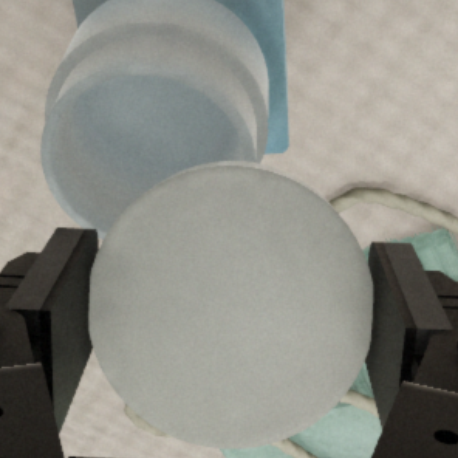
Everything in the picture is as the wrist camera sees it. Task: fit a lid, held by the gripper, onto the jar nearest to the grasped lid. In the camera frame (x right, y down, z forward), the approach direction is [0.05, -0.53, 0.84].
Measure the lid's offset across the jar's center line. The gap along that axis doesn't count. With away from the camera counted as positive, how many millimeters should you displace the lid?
-11.5 mm

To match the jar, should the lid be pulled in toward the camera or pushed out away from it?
Pulled in

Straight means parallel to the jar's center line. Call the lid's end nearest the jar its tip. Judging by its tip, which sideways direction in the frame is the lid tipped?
Right

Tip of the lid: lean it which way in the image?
Left

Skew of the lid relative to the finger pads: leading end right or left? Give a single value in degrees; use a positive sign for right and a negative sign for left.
+1

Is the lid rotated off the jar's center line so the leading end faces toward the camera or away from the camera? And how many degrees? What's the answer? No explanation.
Away, 27°

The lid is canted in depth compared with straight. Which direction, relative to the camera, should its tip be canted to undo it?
Toward the camera
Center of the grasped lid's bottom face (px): x=232, y=289
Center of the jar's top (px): x=147, y=165
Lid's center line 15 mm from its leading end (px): x=230, y=306
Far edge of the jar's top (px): x=138, y=252
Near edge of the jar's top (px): x=157, y=65
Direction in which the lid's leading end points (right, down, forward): [0.05, -0.09, 0.99]
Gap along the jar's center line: 22.9 mm
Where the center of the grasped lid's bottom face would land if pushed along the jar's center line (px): x=236, y=223
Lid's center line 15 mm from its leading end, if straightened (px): x=229, y=342
